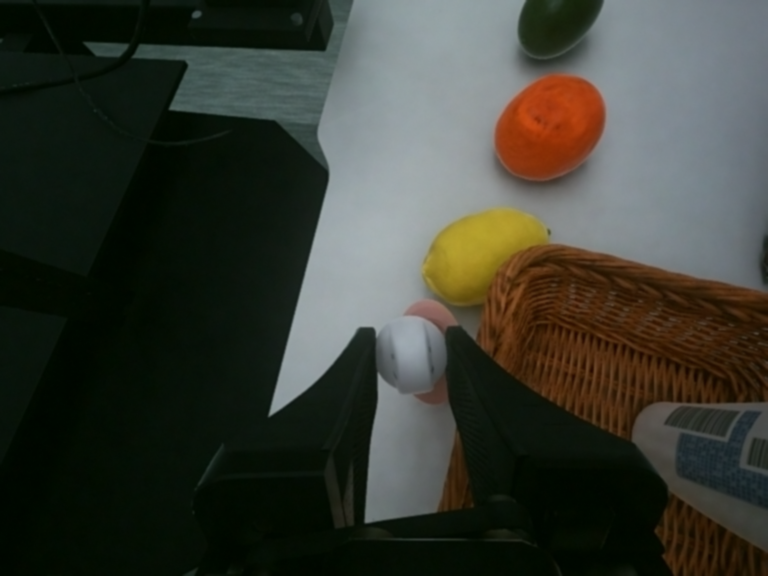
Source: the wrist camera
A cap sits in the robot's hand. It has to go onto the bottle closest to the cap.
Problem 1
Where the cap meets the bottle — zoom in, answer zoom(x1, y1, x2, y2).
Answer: zoom(320, 280, 480, 440)
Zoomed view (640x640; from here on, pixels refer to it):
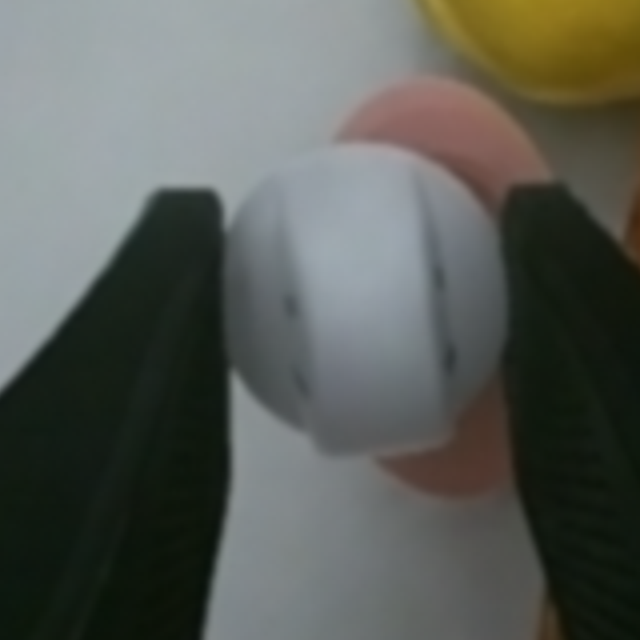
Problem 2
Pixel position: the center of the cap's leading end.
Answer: [359, 283]
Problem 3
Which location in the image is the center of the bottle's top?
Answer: [442, 228]
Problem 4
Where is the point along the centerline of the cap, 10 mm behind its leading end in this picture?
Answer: [366, 315]
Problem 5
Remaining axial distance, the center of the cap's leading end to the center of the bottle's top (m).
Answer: Can't tell exactly when looking along the axis: probably 0.0040 to 0.0190 m. A side view would help.
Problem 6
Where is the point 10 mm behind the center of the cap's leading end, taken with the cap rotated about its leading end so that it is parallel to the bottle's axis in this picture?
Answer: [356, 273]
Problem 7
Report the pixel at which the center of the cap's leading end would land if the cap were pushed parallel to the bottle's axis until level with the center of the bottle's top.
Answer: [361, 291]
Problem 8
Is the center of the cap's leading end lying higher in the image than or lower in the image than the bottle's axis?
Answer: Lower
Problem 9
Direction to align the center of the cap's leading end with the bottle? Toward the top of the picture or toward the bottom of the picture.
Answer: Up
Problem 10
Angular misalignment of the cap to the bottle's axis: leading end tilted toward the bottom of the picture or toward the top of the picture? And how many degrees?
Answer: 22° up
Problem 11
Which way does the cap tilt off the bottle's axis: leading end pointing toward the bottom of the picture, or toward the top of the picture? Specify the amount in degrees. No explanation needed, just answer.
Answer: 22° up
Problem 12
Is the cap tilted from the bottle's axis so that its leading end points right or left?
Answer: Left
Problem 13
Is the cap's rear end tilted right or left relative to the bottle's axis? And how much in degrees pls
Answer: 5° right
